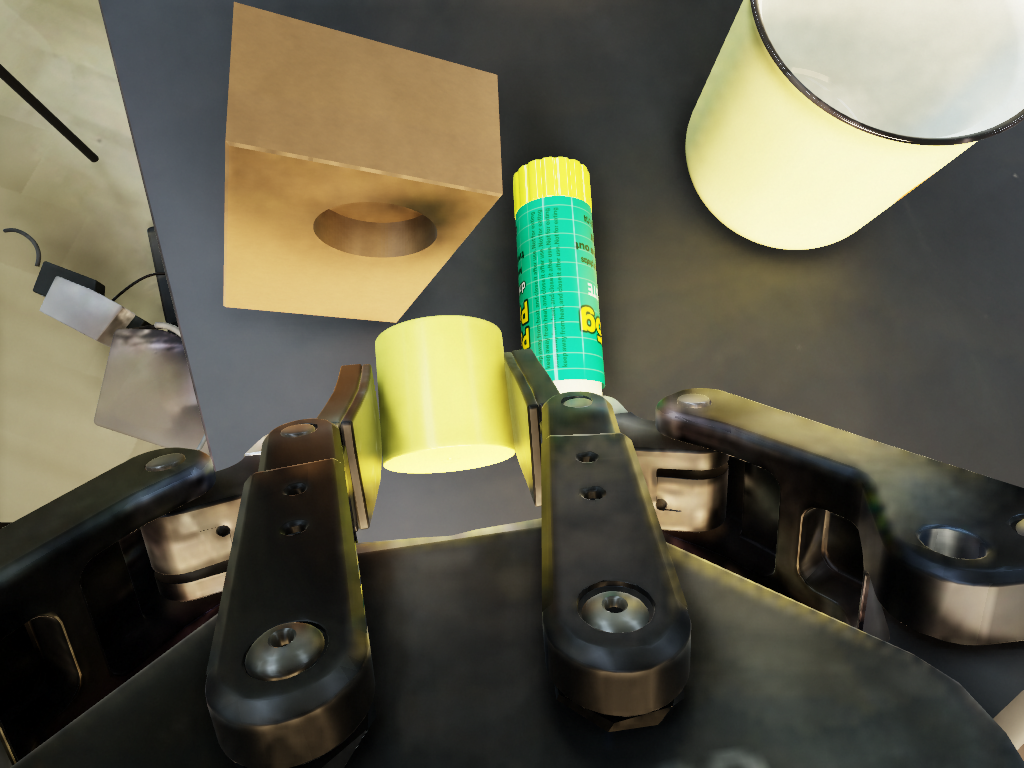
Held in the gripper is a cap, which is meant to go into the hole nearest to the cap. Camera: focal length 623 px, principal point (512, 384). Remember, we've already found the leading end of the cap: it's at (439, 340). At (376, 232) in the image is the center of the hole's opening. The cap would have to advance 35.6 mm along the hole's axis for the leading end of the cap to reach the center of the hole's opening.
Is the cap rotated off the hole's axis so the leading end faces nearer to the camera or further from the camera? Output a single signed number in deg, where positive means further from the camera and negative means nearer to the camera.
5
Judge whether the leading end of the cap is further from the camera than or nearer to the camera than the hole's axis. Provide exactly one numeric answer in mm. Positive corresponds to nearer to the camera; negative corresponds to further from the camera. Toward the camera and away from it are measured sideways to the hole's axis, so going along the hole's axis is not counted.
16.3
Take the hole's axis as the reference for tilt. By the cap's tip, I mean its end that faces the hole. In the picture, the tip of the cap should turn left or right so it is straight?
right
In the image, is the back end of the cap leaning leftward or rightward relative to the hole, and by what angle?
Rightward, 3°
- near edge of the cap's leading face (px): (442, 314)
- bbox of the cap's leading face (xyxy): [375, 314, 501, 362]
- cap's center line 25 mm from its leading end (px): (448, 442)
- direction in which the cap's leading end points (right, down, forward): [-0.12, -0.95, 0.29]
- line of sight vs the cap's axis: 68°
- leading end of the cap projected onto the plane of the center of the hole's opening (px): (436, 205)
